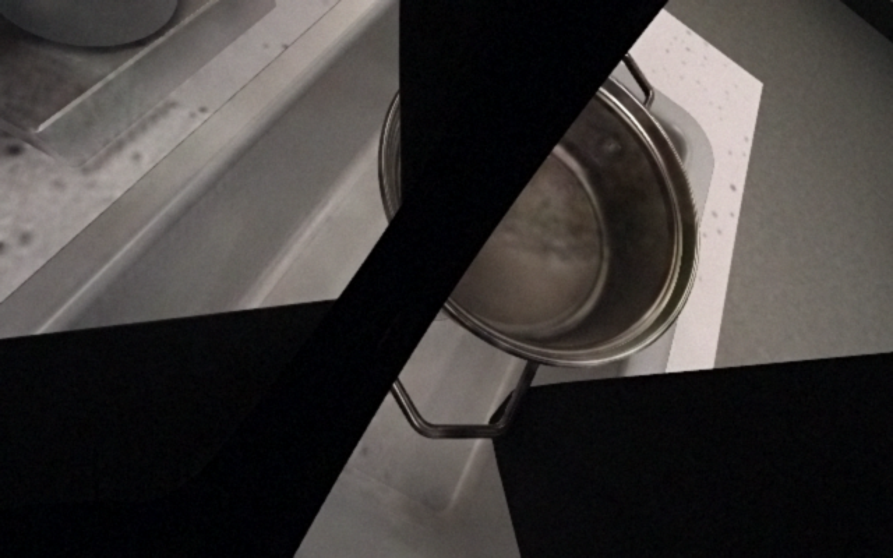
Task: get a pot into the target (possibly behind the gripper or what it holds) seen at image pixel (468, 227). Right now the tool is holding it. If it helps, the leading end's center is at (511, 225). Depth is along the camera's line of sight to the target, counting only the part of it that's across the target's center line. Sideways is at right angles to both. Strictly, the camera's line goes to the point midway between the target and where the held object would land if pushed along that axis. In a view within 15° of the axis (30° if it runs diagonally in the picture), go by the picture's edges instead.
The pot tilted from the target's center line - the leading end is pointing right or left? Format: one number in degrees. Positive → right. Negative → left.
-1
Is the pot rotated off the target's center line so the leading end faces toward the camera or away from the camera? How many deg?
0°
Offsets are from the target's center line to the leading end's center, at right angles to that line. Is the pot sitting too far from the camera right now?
Yes
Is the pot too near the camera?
No
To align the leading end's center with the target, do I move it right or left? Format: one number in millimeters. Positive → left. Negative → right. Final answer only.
10.6
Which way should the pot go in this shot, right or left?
It should go left.
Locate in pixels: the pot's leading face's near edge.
(438, 304)
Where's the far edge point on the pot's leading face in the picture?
(567, 163)
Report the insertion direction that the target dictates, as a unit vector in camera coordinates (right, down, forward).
[-0.26, 0.25, 0.93]
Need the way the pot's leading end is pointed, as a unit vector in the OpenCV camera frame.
[-0.27, 0.24, 0.93]
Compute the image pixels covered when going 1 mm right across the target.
2.7
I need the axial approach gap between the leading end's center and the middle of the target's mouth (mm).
4.3
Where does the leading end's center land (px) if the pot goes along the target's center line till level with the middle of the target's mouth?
(506, 229)
